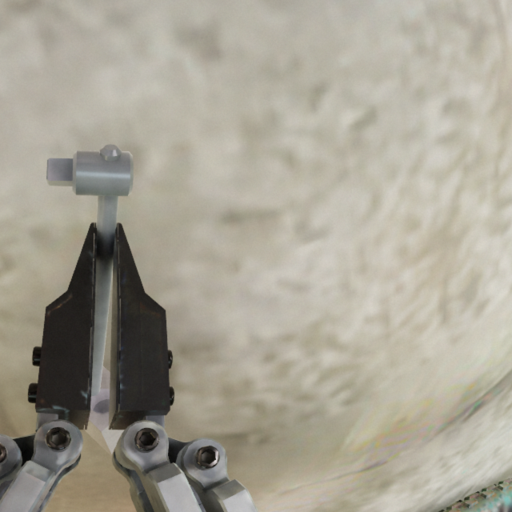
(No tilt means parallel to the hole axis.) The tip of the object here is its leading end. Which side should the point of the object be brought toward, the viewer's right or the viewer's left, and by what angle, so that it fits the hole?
The viewer's right, 14°

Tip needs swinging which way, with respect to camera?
Away from the camera.

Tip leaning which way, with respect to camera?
Toward the camera.

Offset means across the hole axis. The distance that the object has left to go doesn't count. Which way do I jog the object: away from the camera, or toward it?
toward

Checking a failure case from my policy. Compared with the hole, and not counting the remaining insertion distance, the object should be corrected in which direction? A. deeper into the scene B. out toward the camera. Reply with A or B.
B

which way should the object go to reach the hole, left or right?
right
